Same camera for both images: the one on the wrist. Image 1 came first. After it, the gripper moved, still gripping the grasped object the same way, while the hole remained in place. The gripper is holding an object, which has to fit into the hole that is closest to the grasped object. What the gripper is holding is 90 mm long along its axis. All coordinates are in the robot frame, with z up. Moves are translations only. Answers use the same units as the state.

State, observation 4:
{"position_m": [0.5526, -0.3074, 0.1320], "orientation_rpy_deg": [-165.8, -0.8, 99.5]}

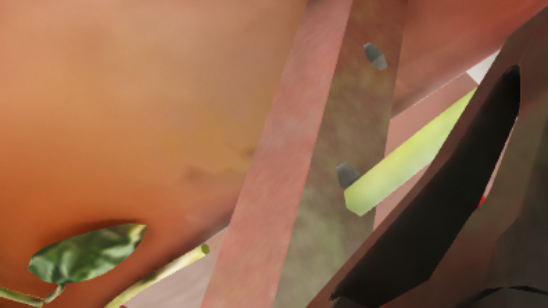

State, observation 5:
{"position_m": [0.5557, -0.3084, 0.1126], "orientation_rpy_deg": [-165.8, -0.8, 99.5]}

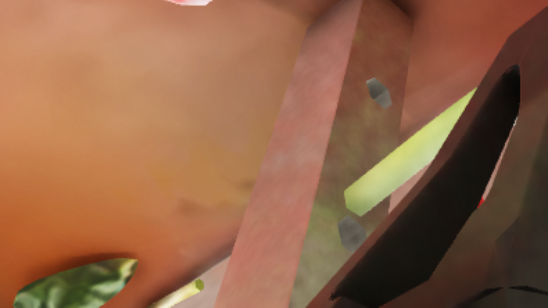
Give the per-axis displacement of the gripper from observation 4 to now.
[0.0031, -0.0010, -0.0194]

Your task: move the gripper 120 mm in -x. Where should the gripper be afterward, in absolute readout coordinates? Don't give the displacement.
[0.4357, -0.3084, 0.1126]
